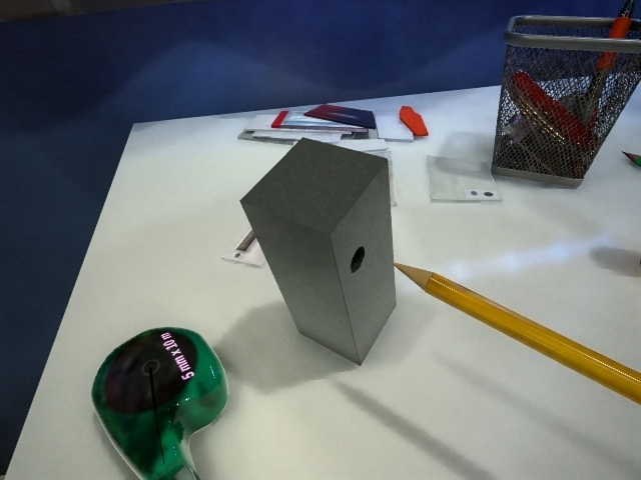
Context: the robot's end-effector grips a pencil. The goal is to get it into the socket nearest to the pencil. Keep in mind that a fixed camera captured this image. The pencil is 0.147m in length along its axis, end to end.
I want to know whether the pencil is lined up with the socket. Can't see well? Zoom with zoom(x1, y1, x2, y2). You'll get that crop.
zoom(320, 170, 480, 330)
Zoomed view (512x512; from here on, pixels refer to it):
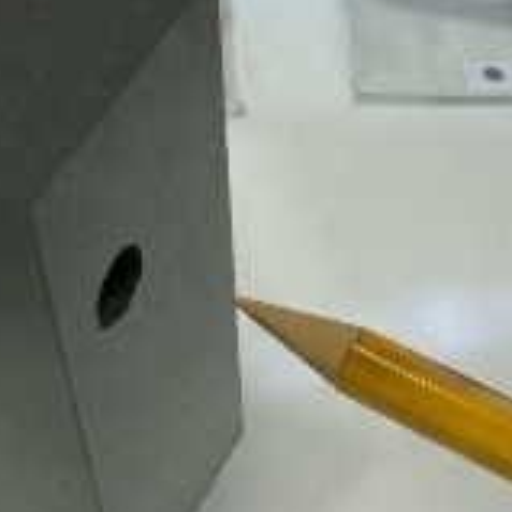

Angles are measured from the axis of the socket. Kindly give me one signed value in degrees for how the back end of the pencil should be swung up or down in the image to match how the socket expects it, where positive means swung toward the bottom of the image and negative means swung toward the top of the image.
-6°

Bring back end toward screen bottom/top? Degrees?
Toward screen top, 6°

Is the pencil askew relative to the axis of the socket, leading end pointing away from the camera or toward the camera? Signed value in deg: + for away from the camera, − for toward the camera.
0

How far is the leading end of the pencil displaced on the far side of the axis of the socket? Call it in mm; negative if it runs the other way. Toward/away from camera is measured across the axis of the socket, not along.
0

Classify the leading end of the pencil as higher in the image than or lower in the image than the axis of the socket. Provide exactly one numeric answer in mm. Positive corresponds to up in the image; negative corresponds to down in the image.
3
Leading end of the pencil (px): (234, 299)
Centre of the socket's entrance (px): (119, 287)
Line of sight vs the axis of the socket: 68°
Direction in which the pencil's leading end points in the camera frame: [-0.78, -0.41, 0.47]
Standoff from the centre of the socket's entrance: 13 mm
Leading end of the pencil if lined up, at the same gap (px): (221, 327)
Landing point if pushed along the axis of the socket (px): (131, 259)
